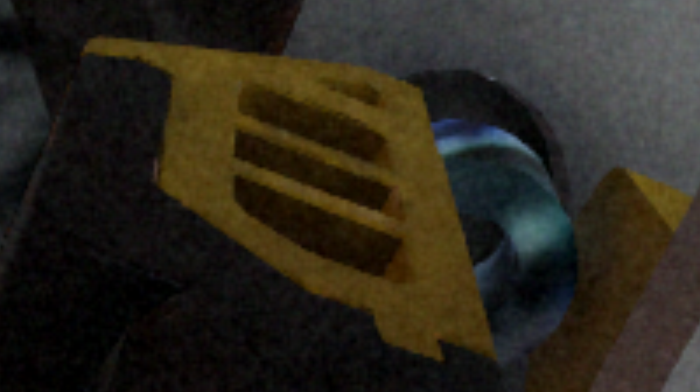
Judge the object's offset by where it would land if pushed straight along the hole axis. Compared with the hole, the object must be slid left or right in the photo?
Right
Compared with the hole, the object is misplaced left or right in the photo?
Left
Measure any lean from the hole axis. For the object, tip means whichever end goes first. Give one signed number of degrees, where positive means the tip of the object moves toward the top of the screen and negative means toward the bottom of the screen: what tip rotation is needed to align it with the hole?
-10
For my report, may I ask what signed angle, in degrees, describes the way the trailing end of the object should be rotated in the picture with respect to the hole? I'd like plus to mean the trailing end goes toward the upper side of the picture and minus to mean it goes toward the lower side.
+10°
